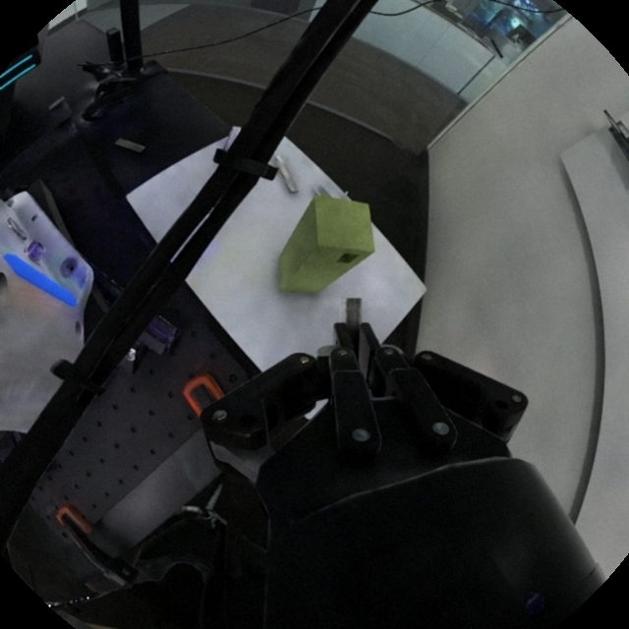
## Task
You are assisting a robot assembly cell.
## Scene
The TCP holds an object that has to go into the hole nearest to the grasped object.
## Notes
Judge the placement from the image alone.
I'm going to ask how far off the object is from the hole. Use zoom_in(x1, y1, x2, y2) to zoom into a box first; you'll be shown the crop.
zoom_in(270, 220, 380, 330)
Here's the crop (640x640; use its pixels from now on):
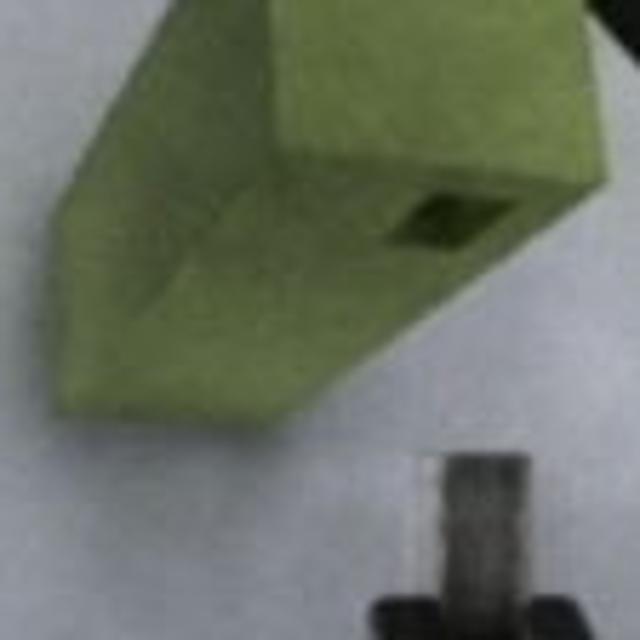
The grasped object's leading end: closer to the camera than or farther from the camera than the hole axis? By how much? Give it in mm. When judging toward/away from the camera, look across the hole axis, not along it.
0.1 mm farther
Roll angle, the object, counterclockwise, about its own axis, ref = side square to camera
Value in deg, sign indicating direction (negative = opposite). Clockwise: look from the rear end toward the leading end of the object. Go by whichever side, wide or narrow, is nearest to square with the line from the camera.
-17
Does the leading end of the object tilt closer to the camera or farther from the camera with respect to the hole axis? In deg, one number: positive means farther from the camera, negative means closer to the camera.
-10
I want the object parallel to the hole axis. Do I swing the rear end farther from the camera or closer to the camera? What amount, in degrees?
10 degrees closer
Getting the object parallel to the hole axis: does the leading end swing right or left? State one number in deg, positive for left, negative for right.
+5
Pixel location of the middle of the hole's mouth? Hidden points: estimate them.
[447, 223]
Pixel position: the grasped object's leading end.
[466, 452]
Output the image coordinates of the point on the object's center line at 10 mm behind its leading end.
[466, 544]
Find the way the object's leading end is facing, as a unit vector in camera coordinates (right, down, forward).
[0.01, -1.00, -0.02]
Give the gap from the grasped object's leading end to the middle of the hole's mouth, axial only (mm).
26.5
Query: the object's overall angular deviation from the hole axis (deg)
11
